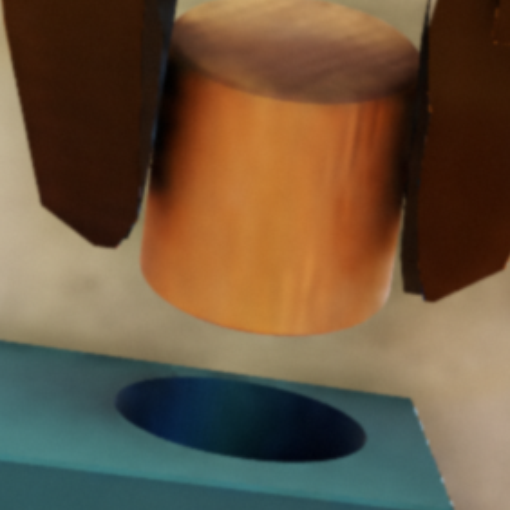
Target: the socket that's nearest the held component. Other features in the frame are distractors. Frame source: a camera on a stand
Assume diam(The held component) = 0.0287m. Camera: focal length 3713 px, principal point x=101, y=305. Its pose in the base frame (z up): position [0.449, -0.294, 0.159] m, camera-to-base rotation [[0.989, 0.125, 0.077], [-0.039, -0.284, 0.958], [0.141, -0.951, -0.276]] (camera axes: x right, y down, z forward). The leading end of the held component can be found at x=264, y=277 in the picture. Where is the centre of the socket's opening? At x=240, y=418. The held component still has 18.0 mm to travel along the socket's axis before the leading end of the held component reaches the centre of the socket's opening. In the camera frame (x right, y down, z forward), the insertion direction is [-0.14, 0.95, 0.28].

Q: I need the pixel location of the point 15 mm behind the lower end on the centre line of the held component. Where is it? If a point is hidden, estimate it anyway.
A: x=280, y=159
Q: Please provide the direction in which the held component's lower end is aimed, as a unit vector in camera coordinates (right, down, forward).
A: [-0.10, 0.88, 0.47]
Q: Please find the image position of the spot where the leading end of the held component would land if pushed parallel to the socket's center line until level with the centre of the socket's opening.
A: x=240, y=426
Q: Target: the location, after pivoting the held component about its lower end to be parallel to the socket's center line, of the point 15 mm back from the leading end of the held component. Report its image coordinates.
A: x=284, y=151
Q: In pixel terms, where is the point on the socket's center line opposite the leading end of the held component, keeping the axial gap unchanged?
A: x=264, y=271
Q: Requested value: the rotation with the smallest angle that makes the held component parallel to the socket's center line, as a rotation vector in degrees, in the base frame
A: [-12, 3, 0]
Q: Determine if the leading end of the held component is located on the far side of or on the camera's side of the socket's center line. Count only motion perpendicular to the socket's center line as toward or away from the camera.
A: camera's side
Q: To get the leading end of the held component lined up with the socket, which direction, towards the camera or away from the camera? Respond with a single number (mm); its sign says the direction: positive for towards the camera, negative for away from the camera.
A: -2.9
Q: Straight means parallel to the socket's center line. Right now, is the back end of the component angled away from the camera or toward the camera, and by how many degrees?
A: Toward the camera, 11.9 degrees
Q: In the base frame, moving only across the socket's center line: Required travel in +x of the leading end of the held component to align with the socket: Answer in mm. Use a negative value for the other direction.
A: 0.3
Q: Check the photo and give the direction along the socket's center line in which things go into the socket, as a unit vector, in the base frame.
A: [0.00, 0.00, -1.00]
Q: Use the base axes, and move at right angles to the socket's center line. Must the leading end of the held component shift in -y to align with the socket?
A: no
